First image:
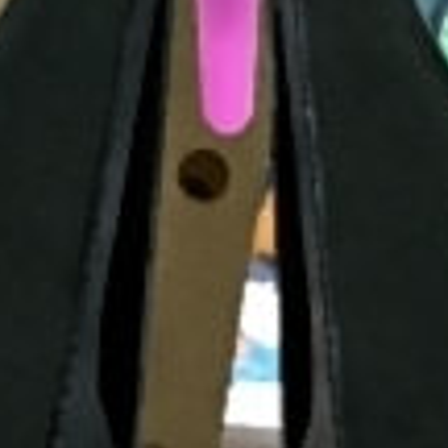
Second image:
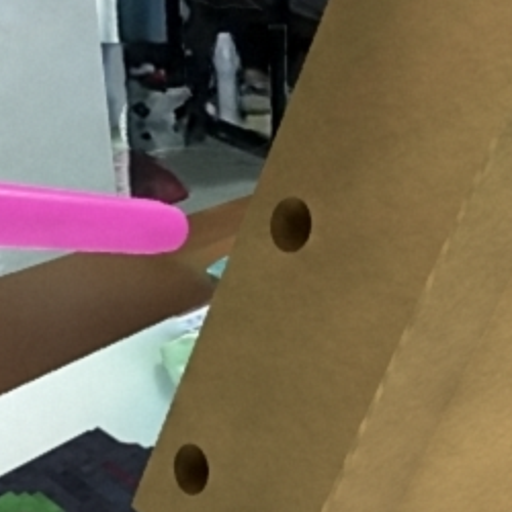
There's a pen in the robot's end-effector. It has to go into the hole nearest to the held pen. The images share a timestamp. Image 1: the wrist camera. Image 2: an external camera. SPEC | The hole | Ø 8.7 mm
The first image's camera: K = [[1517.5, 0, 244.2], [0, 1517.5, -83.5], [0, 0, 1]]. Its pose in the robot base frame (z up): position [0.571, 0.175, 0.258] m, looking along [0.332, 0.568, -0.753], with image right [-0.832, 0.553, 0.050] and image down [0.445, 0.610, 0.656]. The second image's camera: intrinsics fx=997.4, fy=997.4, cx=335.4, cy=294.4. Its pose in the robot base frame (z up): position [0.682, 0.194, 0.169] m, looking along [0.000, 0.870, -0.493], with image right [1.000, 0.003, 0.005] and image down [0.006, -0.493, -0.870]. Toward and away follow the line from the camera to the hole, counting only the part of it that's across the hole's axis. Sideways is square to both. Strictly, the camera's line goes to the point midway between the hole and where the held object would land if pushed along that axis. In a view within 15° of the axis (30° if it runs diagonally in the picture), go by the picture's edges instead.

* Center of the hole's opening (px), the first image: x=203, y=175
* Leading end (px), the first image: x=227, y=114
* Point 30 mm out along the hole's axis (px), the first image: x=236, y=117
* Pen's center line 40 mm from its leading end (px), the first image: x=227, y=19
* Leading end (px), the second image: x=170, y=228
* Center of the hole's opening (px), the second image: x=290, y=224
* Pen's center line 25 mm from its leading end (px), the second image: x=33, y=217
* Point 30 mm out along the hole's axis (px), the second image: x=139, y=207
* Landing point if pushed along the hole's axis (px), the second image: x=287, y=239
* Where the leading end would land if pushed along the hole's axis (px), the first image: x=201, y=160
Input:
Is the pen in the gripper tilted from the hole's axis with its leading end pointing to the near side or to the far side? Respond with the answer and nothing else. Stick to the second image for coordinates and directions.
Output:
Far side
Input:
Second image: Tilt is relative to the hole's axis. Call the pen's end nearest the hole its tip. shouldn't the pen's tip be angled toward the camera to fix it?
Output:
yes
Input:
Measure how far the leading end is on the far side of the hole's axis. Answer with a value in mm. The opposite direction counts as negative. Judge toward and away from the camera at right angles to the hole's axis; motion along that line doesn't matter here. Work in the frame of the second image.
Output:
0
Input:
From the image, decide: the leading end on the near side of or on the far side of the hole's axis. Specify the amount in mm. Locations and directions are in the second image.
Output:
0 mm
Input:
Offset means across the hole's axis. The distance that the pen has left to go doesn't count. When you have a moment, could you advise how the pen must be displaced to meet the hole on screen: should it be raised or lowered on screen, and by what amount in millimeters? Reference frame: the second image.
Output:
Raised, 2 mm
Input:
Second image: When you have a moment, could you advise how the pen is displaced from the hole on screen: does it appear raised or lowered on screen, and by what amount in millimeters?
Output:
Lowered, 2 mm
